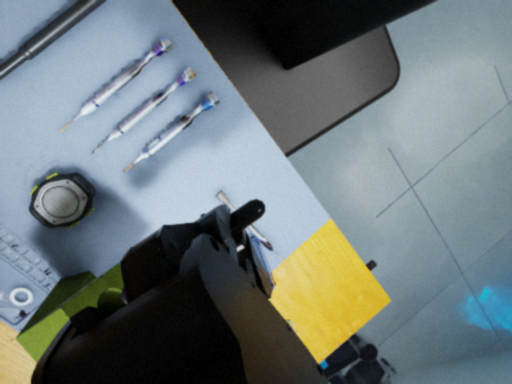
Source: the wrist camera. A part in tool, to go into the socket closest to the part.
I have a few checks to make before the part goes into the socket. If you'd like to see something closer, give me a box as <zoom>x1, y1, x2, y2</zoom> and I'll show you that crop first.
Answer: <zoom>70, 260, 170, 360</zoom>
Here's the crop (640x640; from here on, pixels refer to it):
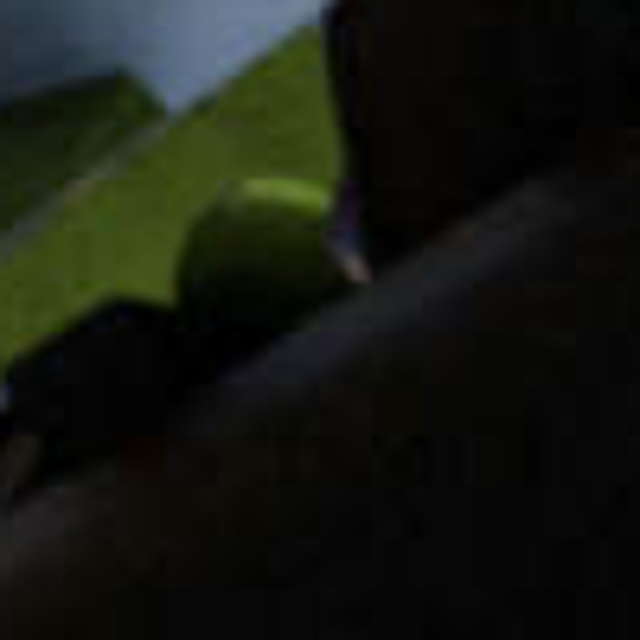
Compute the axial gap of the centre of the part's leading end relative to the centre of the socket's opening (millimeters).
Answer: 12.4 mm
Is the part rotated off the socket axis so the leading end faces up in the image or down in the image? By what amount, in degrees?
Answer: Down, 3 degrees
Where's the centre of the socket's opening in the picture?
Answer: (281, 285)
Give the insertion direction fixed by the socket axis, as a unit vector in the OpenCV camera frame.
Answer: [-0.77, 0.50, 0.40]
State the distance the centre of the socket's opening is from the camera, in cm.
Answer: 23.2 cm
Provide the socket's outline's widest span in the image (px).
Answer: 221 px
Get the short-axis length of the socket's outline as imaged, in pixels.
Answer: 203 px
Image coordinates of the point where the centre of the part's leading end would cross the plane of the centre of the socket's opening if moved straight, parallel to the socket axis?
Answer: (279, 288)
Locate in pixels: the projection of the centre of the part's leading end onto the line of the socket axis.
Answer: (354, 241)
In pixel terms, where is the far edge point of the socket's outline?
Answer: (365, 234)
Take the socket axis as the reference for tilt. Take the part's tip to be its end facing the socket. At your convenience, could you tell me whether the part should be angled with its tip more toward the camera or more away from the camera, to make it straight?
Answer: Away
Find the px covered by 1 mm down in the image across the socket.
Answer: 9.9
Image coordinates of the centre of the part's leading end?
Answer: (352, 244)
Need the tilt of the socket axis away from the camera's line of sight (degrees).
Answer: 36 degrees
